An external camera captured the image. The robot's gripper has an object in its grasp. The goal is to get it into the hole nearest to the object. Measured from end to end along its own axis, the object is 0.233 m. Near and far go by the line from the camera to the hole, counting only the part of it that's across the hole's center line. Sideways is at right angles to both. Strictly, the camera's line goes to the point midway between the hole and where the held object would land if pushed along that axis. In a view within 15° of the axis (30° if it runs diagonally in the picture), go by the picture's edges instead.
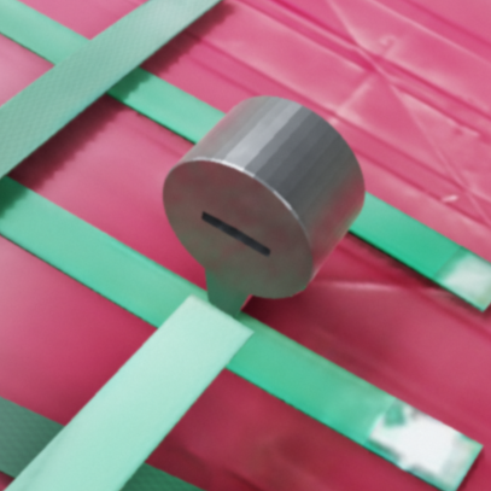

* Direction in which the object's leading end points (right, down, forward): [0.44, -0.61, 0.66]
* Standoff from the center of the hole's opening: 0.0218 m
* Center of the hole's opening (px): (235, 233)
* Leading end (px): (222, 313)
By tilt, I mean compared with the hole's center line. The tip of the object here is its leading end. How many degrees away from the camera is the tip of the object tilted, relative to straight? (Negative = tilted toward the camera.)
4°
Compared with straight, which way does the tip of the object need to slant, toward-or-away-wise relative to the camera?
Toward the camera
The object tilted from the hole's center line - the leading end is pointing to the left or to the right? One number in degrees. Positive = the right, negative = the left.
3
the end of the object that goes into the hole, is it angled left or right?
right
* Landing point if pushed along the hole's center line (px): (273, 249)
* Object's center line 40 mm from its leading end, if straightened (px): (106, 459)
